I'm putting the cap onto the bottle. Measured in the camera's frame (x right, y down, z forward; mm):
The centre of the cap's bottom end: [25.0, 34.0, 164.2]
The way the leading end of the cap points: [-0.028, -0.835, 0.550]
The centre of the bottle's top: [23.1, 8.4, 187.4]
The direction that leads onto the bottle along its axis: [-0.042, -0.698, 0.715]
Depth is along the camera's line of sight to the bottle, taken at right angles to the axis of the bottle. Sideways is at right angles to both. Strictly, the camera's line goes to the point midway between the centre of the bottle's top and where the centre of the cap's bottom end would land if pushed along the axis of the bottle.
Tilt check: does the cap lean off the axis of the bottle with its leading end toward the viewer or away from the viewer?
toward

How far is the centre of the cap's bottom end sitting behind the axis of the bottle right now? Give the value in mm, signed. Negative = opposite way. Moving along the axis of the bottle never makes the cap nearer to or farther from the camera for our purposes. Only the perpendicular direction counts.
+2.2

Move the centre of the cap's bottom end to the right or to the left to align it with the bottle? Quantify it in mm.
0.0 mm

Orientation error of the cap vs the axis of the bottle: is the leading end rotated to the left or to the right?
right
